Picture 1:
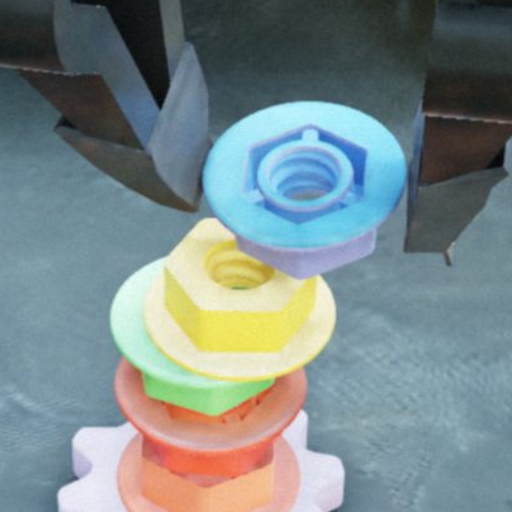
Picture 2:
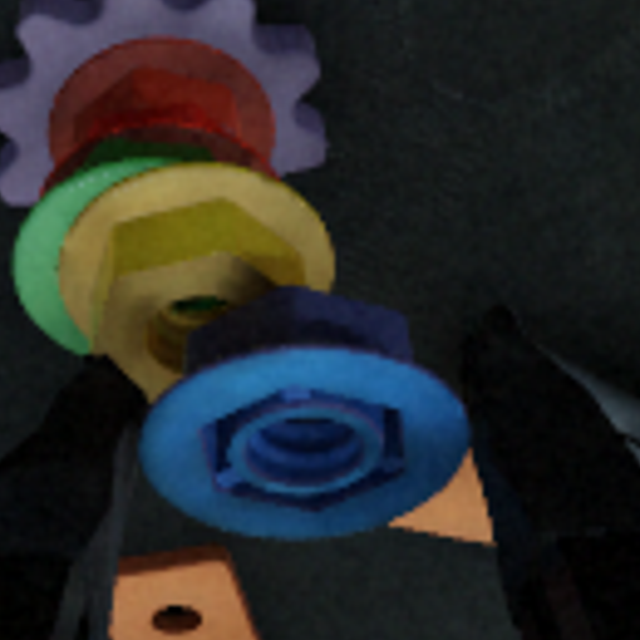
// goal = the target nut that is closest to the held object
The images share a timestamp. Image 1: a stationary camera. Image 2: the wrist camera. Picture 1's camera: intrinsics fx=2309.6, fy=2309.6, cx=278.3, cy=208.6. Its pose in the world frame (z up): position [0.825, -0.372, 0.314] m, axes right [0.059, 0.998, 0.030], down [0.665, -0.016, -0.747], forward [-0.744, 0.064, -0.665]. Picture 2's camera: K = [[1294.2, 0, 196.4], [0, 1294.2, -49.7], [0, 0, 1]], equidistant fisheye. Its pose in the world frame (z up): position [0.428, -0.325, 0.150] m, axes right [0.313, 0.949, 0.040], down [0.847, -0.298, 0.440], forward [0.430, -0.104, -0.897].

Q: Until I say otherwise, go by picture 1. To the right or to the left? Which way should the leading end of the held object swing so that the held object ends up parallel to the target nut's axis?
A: Left
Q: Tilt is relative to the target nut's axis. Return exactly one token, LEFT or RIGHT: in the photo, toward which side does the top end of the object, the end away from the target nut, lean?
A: LEFT
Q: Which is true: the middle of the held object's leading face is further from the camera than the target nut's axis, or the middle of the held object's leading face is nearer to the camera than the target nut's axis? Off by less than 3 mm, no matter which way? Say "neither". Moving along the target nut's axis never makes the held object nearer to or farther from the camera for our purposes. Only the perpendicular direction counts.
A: neither
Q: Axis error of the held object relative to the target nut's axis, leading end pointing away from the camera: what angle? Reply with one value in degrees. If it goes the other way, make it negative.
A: 5
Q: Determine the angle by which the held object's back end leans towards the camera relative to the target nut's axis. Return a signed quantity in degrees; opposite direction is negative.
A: 5
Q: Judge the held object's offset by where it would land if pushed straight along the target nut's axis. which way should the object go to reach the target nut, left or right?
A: left
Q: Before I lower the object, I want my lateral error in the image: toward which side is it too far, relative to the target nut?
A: The right.
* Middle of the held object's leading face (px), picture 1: [308, 221]
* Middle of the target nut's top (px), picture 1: [240, 263]
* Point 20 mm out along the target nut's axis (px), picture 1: [243, 176]
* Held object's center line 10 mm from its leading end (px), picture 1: [305, 182]
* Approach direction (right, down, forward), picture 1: [-0.03, 0.75, 0.66]
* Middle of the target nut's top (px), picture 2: [199, 337]
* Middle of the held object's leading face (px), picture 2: [301, 364]
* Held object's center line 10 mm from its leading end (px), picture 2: [304, 436]
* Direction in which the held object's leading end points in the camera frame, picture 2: [0.02, -0.54, 0.84]
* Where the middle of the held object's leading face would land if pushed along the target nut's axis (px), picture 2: [292, 310]
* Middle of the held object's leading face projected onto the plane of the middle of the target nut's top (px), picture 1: [306, 260]
